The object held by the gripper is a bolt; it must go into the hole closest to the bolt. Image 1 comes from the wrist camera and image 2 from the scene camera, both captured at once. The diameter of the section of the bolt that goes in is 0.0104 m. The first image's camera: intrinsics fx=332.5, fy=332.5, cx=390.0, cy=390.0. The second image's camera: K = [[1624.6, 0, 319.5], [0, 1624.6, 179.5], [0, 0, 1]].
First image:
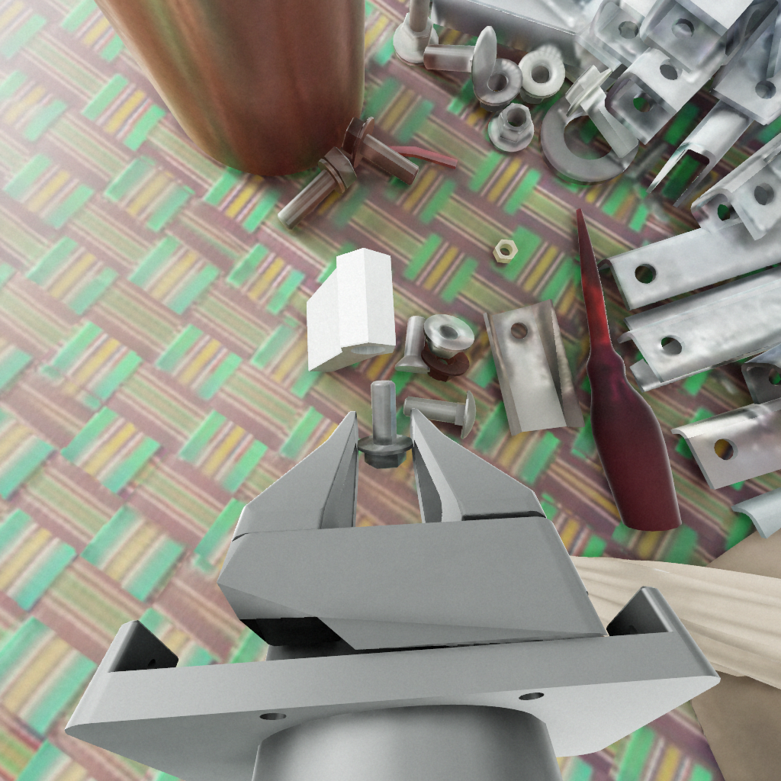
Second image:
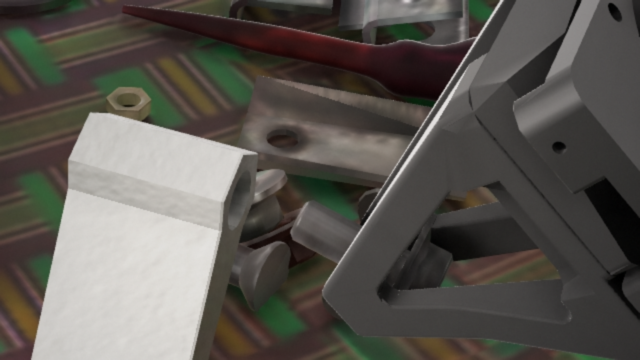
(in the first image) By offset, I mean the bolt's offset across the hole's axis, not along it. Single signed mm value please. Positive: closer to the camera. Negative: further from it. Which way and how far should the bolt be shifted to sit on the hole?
4.7
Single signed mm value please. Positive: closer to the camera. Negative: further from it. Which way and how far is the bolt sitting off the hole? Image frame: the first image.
-4.7
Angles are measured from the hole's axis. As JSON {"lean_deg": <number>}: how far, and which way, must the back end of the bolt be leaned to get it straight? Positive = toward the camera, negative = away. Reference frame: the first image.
{"lean_deg": 15}
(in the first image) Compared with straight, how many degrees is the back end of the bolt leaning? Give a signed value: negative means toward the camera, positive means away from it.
+15°
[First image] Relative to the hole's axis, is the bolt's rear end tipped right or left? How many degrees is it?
left, 1°
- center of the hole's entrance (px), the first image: (368, 350)
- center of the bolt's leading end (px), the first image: (382, 381)
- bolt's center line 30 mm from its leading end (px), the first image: (385, 449)
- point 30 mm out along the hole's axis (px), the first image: (371, 423)
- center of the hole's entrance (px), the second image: (239, 200)
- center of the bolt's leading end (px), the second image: (298, 217)
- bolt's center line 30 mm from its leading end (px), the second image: (413, 278)
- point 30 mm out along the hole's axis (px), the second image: (364, 234)
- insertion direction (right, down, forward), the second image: [-0.94, -0.25, 0.22]
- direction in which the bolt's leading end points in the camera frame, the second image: [-0.88, -0.47, 0.07]
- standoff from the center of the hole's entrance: 12.7 mm
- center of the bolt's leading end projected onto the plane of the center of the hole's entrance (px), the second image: (247, 203)
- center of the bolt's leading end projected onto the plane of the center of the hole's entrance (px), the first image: (381, 352)
